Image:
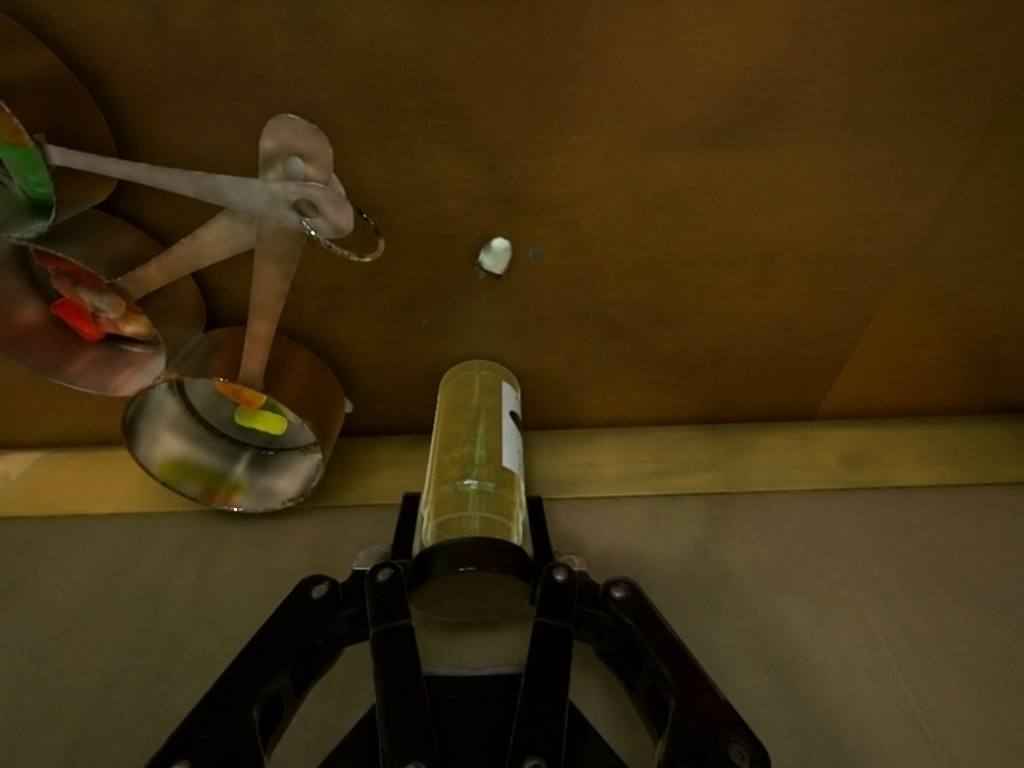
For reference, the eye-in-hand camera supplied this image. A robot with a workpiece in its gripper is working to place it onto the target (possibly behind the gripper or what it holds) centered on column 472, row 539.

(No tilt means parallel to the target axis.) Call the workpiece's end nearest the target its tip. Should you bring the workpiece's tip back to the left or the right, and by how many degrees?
The right, 4°
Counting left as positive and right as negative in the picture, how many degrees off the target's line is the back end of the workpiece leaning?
-4°
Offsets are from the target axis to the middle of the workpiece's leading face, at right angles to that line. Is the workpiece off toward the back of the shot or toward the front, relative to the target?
Toward the back
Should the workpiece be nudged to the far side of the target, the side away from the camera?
No
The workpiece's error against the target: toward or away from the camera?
Away
